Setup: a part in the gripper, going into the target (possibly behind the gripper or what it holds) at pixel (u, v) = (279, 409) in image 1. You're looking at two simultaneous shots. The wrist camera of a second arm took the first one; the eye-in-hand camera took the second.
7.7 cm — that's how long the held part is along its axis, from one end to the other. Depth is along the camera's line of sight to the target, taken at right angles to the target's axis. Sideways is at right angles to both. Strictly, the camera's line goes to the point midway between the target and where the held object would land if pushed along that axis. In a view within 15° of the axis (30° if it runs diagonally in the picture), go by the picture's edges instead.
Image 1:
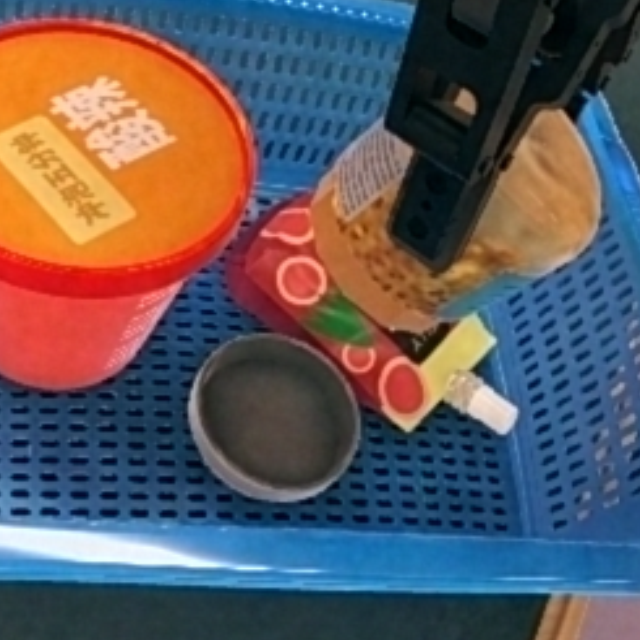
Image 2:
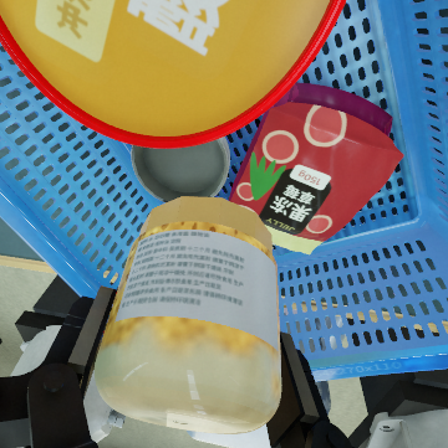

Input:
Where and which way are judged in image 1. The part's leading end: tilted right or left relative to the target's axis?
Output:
Left

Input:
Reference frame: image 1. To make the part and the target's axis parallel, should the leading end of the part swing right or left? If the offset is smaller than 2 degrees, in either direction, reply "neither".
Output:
Right

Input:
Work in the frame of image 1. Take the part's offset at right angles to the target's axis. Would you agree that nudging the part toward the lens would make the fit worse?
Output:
No

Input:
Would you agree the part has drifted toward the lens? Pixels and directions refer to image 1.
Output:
No
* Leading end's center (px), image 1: (386, 248)
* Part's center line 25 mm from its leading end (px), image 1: (431, 215)
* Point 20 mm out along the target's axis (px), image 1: (295, 388)
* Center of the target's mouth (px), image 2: (178, 164)
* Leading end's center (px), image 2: (205, 241)
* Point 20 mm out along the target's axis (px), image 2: (171, 177)
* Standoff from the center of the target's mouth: 80 mm
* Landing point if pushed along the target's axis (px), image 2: (223, 170)
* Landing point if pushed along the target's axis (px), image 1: (312, 354)
